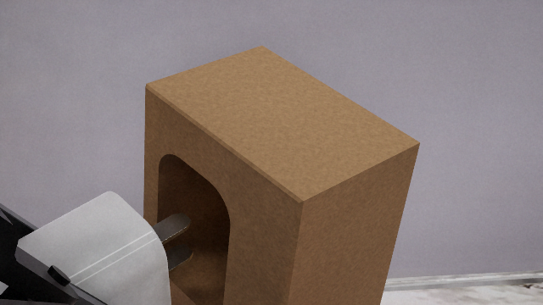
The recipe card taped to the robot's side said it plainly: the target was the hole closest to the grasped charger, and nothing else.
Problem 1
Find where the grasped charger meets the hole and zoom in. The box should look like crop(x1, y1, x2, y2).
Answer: crop(20, 45, 280, 305)
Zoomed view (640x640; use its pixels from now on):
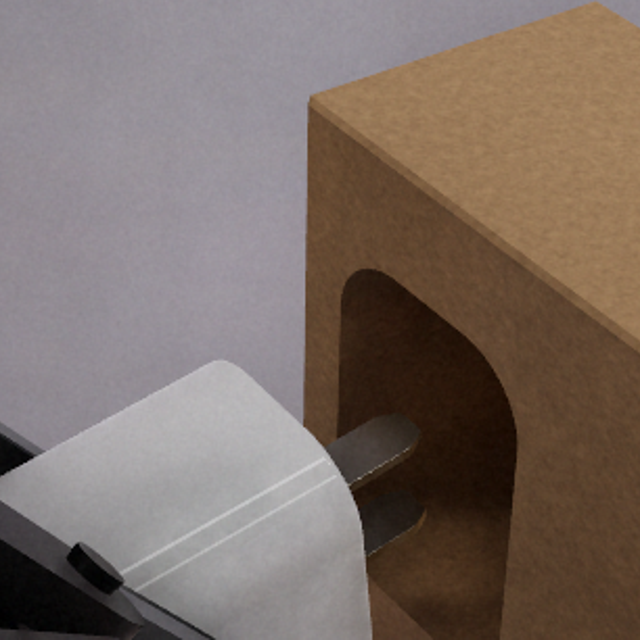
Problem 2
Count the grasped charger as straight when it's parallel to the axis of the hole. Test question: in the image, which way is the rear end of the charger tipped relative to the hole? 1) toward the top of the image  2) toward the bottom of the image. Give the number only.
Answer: 2
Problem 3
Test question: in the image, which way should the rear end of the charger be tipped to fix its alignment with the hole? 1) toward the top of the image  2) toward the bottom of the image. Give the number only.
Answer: 1
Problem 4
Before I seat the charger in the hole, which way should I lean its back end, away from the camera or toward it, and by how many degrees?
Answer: Toward the camera, by 6 degrees.
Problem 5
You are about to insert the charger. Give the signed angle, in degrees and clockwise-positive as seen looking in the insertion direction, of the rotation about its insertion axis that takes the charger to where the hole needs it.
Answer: -2°
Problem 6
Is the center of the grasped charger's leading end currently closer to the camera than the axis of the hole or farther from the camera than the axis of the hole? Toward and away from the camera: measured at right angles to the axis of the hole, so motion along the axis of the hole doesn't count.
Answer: Closer
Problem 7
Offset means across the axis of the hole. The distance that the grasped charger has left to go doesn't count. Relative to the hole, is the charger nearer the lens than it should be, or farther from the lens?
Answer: Nearer
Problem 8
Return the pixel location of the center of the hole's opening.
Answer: (419, 471)
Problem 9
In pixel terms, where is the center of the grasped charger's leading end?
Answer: (414, 464)
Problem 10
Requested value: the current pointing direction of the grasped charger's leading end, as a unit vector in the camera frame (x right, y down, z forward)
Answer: [0.74, -0.43, 0.51]
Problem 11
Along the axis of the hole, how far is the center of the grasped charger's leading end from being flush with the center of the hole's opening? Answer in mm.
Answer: 1.2 mm
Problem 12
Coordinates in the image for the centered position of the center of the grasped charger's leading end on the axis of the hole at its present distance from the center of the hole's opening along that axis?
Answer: (411, 475)
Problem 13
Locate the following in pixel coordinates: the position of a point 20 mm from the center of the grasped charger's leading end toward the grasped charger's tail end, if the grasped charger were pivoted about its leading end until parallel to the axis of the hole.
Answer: (263, 537)
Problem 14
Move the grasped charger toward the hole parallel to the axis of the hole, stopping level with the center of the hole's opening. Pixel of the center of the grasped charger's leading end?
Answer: (423, 460)
